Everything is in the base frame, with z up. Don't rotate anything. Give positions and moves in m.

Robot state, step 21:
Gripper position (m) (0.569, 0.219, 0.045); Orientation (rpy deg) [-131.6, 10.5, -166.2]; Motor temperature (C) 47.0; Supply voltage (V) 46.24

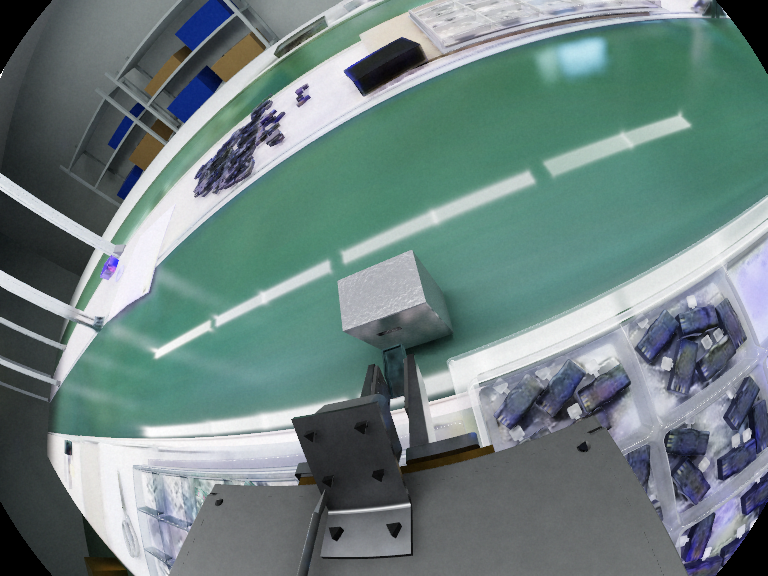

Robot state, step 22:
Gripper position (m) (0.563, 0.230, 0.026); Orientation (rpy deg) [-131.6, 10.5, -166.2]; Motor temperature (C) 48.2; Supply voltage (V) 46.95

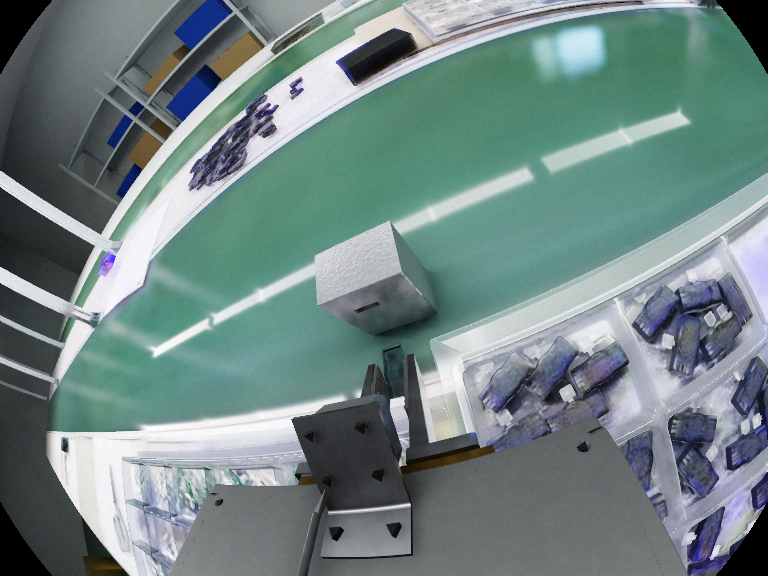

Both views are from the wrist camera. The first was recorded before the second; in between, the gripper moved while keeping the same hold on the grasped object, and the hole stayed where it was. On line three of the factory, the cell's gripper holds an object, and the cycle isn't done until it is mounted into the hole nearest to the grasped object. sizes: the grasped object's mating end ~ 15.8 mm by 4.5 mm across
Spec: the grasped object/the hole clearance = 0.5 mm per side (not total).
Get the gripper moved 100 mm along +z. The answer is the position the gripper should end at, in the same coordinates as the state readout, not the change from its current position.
(0.563, 0.230, 0.126)
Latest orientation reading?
[-131.6, 10.5, -166.2]
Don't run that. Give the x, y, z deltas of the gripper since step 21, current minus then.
(-0.006, 0.011, -0.019)
